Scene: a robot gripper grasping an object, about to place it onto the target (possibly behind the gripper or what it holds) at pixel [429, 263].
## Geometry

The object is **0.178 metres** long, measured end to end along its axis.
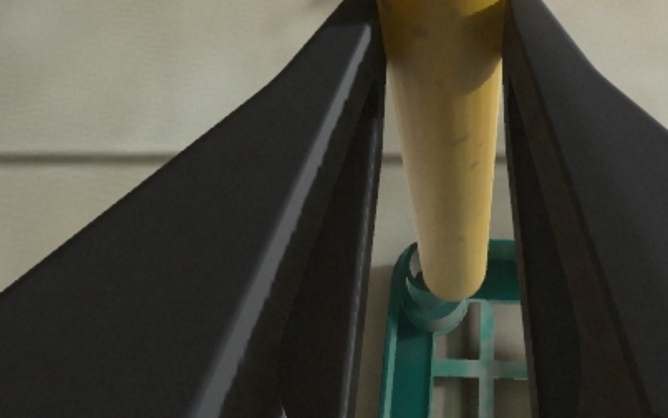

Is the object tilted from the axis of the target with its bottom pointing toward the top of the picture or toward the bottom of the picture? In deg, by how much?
0 degrees
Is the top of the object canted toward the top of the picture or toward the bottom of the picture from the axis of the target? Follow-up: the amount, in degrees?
0 degrees
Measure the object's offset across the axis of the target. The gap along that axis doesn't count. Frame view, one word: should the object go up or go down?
up
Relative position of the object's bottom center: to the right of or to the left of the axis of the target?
right
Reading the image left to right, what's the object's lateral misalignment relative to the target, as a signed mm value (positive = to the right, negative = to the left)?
+7.8 mm
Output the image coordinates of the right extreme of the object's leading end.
[486, 266]
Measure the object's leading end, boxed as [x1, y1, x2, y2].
[422, 232, 485, 301]
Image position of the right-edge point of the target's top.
[454, 264]
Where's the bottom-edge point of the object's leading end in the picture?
[453, 301]
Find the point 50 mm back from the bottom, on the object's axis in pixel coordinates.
[451, 214]
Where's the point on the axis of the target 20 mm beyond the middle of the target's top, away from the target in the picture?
[426, 246]
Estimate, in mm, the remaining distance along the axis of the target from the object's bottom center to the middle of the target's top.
Unclear when looking along the axis: probably 0 to 17 mm. A look from the side would settle it.
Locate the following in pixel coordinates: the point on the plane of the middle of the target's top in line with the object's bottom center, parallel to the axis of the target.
[454, 268]
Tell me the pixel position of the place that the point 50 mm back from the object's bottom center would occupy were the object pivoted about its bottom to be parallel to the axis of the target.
[451, 215]
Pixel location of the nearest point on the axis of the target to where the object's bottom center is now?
[428, 261]
